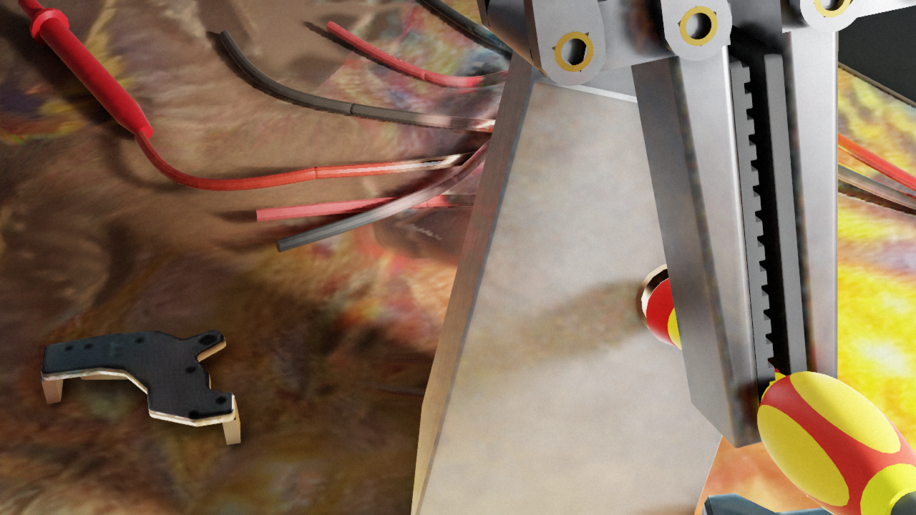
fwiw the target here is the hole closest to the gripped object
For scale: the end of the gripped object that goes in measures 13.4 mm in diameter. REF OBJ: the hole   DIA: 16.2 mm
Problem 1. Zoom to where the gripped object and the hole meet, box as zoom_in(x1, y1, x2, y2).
zoom_in(550, 190, 740, 380)
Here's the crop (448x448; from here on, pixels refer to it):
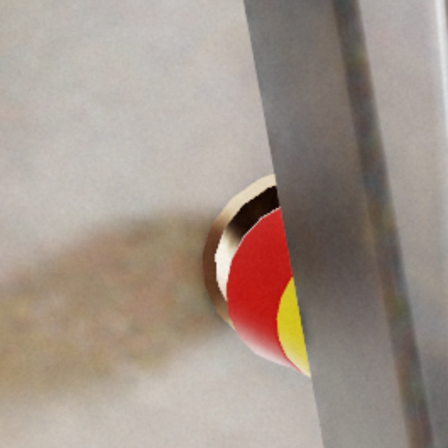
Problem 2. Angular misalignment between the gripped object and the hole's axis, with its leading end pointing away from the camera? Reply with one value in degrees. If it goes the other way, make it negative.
13
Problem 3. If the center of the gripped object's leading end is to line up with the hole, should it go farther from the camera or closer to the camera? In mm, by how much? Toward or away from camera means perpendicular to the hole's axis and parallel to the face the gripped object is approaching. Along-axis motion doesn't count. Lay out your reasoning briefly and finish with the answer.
Leading end at [300, 274], hole at [321, 263]
Gap along the axis ≈ 6.4 mm
Pushed straight in, it lands at [297, 227]
Its miss has a component of 37.4 px closer to the camera
Scale that way ≈ 10.68 px/mm
Offset = 37.4 / 10.68 = 3.5 mm
So: Farther, 3.5 mm
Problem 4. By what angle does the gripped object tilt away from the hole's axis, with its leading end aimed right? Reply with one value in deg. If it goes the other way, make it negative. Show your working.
Leading end at [300, 274]
10 mm back along its center line: [349, 317]
If it were straight, that would be at [304, 350]
The difference has a component of 46.5 px right
At about 13.48 px/mm, that's 46.5 / 13.48 = 3.4 mm
Its back end leans asin(3.4 / 10) = 20° that way, so its leading end points left
So: -20
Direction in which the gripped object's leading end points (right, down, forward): [-0.28, -0.30, 0.91]
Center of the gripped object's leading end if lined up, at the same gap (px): [324, 310]
